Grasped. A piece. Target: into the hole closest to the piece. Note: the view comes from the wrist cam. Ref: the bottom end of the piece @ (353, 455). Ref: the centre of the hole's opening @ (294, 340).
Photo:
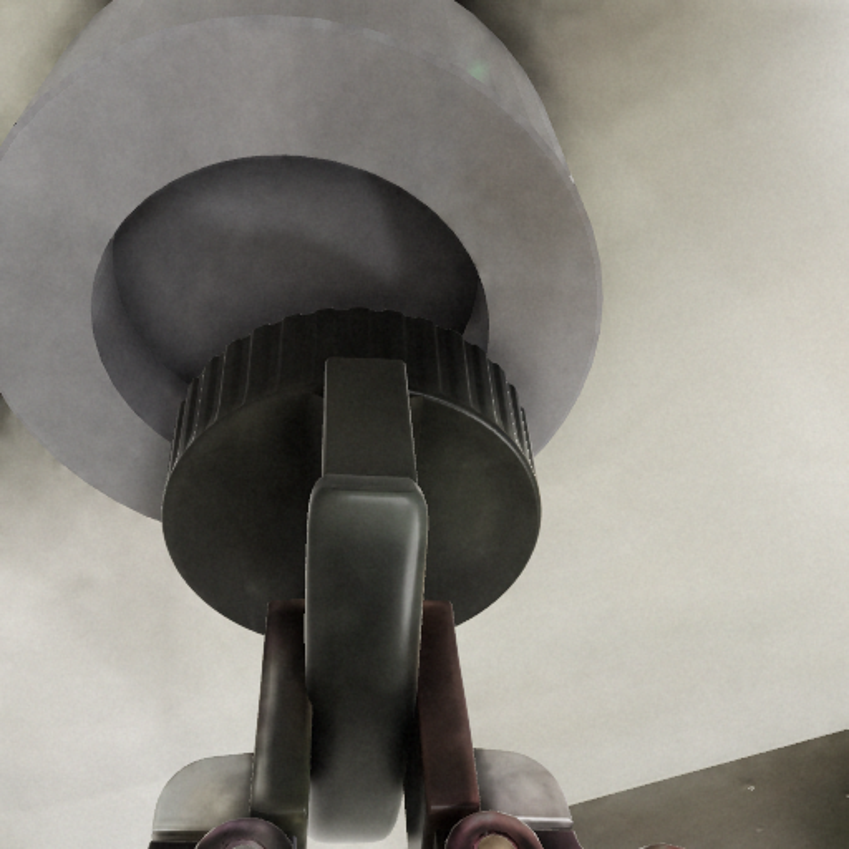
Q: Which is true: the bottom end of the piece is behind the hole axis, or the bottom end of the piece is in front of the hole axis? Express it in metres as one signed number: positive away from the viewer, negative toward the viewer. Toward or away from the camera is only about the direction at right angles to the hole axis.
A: +0.026

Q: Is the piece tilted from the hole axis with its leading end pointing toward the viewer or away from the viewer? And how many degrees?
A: Away, 1°

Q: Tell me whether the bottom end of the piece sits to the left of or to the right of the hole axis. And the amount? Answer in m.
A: Right, 0.012 m

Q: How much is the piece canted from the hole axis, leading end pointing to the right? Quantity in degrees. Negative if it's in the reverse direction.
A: -1

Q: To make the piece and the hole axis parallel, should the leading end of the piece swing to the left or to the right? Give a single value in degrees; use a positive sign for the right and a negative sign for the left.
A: +1

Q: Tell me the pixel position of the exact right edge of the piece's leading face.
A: (526, 459)

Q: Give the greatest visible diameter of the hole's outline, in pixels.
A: 399 px

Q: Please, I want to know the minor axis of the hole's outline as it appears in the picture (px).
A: 323 px

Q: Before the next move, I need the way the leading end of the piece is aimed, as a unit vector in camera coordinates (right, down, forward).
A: [-0.07, -0.63, 0.77]

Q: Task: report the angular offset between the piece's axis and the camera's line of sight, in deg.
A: 41°

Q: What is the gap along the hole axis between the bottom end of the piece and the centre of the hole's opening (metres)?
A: 0.002 m

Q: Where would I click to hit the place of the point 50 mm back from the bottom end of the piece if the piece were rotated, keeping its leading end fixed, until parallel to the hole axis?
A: (353, 669)

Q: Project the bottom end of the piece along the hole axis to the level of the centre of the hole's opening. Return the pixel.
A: (353, 448)
